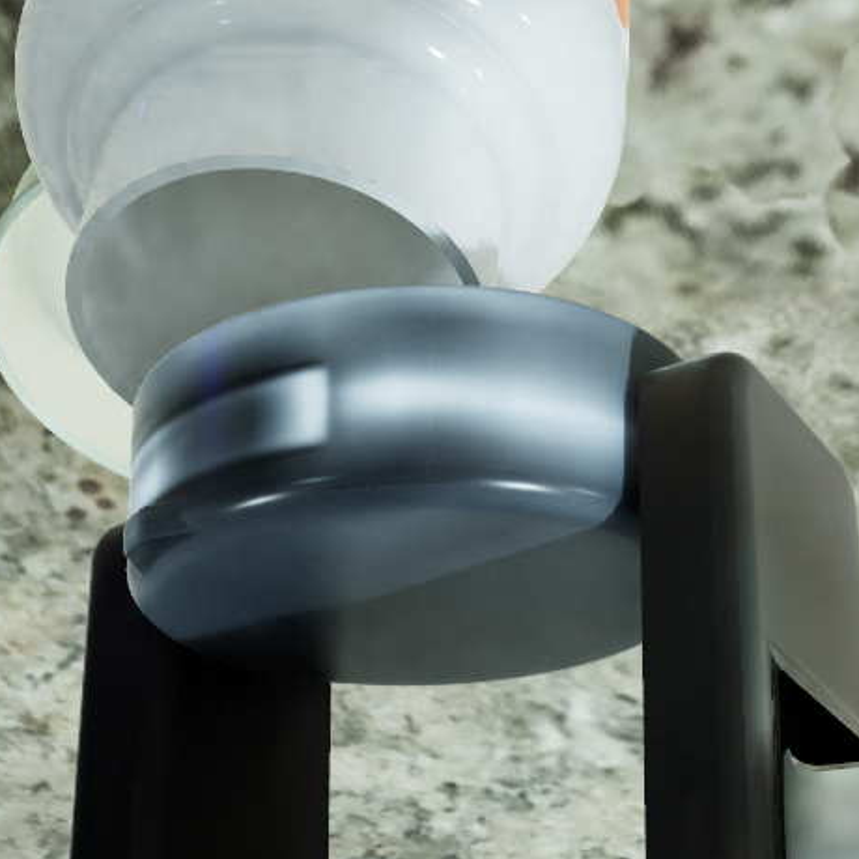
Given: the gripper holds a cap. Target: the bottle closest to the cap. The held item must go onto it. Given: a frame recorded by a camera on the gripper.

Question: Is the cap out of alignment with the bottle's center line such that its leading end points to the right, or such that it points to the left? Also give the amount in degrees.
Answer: 9° left

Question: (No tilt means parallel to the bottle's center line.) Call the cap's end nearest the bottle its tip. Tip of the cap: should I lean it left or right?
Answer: Right.

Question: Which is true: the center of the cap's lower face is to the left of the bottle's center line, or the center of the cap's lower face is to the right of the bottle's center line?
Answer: right

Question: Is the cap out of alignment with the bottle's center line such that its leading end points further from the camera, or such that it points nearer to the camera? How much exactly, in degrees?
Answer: 17° nearer
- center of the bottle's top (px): (276, 323)
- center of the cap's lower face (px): (417, 419)
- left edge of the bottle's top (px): (62, 288)
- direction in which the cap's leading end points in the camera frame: [-0.02, -0.92, 0.40]
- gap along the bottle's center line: 7.3 mm
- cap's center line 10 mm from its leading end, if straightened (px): (403, 526)
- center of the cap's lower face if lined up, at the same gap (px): (262, 394)
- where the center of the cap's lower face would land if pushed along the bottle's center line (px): (426, 347)
